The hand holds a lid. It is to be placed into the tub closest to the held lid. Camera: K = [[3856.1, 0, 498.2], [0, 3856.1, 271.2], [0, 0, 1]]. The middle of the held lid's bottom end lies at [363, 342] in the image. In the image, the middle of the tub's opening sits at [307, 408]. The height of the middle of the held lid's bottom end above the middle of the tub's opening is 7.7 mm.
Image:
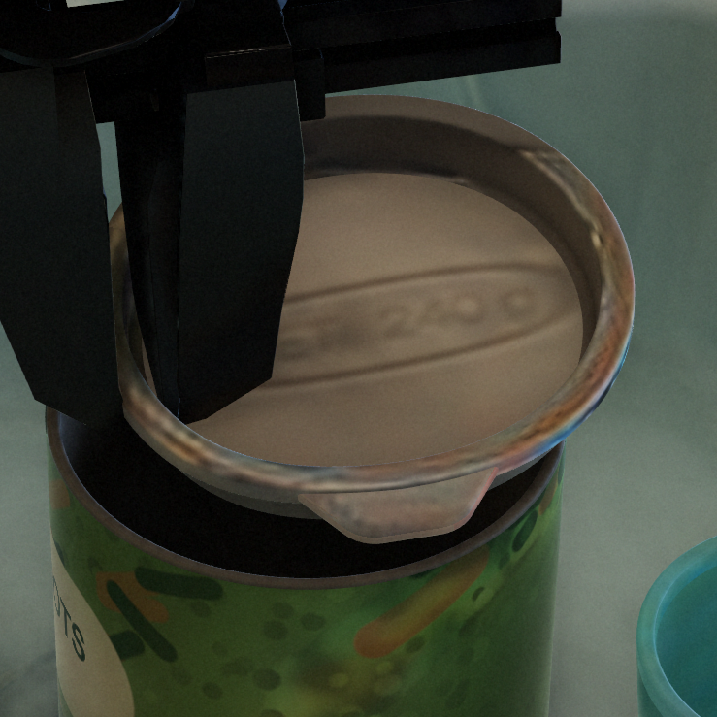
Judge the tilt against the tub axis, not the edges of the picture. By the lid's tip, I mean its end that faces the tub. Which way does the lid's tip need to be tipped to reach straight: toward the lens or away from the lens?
Toward the lens, by 9.8°.
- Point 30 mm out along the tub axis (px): [311, 210]

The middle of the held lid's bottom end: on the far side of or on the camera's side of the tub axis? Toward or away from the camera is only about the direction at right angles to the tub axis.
Far side

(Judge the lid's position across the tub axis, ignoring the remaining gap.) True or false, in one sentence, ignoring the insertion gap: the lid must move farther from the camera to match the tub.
False, it must not move farther from the camera.
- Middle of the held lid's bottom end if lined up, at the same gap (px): [308, 359]
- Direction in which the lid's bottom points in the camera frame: [0.00, 0.66, 0.75]
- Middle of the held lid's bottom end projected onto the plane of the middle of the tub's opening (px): [361, 391]

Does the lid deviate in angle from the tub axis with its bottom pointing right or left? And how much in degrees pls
2.7 deg right
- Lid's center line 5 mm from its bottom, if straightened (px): [364, 309]

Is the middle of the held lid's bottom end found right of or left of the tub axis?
Right
